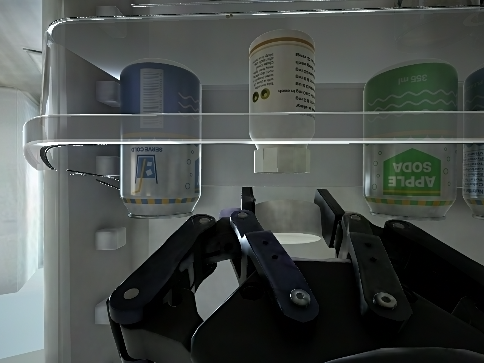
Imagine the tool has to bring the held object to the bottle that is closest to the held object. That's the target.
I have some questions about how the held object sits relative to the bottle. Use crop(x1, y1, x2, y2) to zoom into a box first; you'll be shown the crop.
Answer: crop(230, 110, 370, 250)
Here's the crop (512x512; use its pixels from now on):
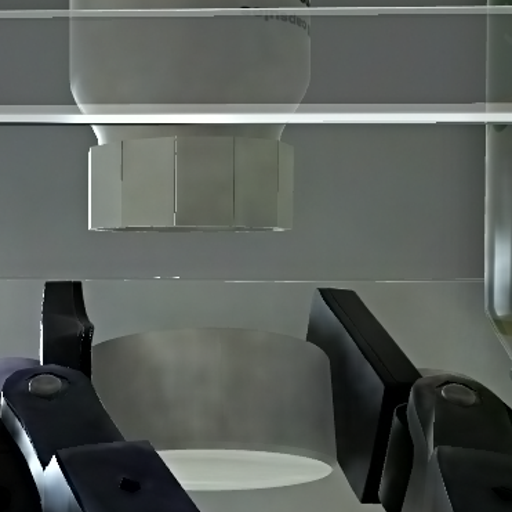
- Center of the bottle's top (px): [187, 230]
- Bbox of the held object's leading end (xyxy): [73, 326, 329, 395]
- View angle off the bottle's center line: 89°
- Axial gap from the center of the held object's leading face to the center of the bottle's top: 24.0 mm
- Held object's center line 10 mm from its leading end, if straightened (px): [197, 422]
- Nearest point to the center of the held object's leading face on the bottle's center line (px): [186, 357]
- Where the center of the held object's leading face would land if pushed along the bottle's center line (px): [199, 229]
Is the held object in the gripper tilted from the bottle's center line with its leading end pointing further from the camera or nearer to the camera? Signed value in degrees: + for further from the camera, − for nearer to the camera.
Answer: 23
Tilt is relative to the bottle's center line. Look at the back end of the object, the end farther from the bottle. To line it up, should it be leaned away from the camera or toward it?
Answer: Away
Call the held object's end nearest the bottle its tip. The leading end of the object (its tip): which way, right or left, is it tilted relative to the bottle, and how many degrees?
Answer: Left, 3°
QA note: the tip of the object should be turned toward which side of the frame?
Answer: Right
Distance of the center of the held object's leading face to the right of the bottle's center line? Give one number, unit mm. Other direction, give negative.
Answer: 2.2
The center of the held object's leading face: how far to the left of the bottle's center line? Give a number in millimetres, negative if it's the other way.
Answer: -2.2
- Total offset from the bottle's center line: 11.6 mm
